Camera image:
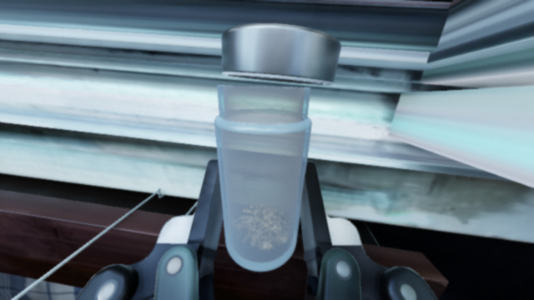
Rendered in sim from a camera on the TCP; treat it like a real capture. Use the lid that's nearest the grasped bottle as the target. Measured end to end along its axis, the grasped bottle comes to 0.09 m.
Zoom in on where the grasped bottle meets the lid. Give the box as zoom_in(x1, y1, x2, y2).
zoom_in(100, 30, 370, 300)
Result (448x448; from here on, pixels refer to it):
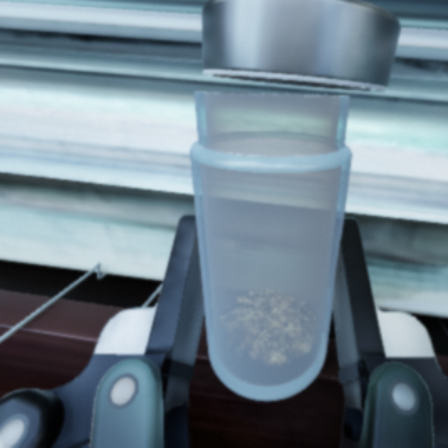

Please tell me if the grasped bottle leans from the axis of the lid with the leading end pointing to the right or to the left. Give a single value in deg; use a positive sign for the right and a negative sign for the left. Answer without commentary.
-3

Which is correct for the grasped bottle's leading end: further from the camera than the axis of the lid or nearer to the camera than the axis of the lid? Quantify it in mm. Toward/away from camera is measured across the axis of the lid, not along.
Unclear from this view: probably between 23 mm nearer and 6 mm further. A closer look or another angle would help.

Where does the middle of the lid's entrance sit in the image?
(294, 82)

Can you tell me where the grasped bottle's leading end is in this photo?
(272, 93)

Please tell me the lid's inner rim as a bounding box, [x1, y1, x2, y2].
[210, 74, 378, 90]

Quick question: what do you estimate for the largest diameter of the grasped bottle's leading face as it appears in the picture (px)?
156 px

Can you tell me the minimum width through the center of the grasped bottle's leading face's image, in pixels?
1 px

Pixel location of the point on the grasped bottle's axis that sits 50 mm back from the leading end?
(270, 260)

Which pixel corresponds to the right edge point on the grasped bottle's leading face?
(348, 95)

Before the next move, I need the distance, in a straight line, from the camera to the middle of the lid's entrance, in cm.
7.4 cm

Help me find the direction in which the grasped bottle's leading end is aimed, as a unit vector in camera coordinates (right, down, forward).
[0.02, -0.93, -0.36]

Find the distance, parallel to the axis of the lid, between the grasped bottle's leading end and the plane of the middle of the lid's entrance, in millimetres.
3 mm

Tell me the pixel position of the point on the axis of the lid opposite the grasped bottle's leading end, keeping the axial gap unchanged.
(292, 95)

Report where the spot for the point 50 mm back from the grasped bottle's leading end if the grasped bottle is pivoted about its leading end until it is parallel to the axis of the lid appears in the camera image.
(260, 259)

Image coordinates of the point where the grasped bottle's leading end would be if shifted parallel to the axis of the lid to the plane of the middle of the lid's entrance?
(273, 81)
